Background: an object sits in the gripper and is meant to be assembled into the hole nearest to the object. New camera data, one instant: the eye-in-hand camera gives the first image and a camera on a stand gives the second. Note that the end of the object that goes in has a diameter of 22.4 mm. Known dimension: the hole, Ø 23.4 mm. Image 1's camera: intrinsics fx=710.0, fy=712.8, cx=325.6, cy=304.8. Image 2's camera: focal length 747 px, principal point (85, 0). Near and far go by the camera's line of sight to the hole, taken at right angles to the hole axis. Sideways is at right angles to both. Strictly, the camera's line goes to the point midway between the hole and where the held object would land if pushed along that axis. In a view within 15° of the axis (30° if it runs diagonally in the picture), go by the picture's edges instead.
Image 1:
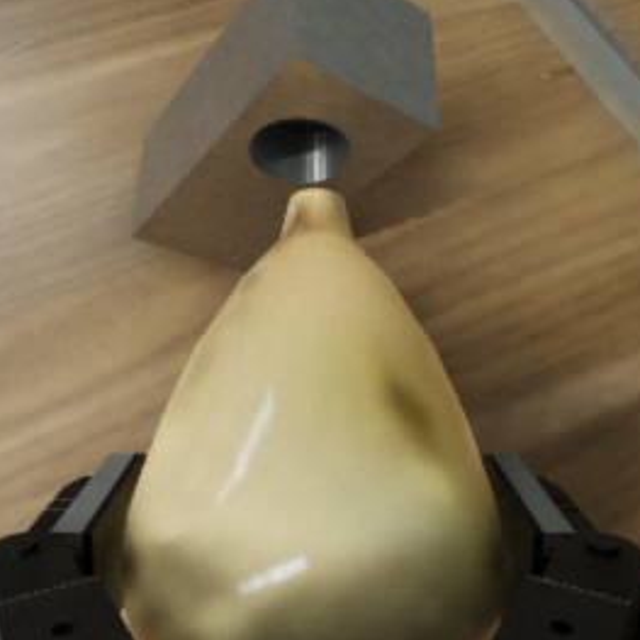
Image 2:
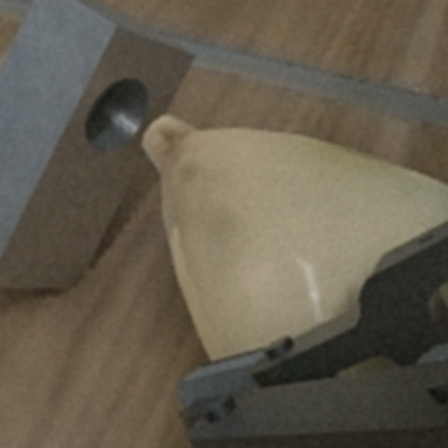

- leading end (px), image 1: (317, 197)
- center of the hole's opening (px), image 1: (300, 152)
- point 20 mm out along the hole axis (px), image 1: (298, 227)
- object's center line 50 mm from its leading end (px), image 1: (314, 425)
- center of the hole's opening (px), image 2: (117, 115)
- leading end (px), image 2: (156, 130)
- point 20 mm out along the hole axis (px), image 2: (164, 150)
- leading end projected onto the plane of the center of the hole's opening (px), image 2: (128, 109)
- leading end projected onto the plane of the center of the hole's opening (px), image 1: (317, 152)
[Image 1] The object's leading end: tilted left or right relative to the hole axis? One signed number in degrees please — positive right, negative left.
0
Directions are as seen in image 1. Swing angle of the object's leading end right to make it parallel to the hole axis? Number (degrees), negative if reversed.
0
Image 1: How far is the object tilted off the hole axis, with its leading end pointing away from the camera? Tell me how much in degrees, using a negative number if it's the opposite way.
-8
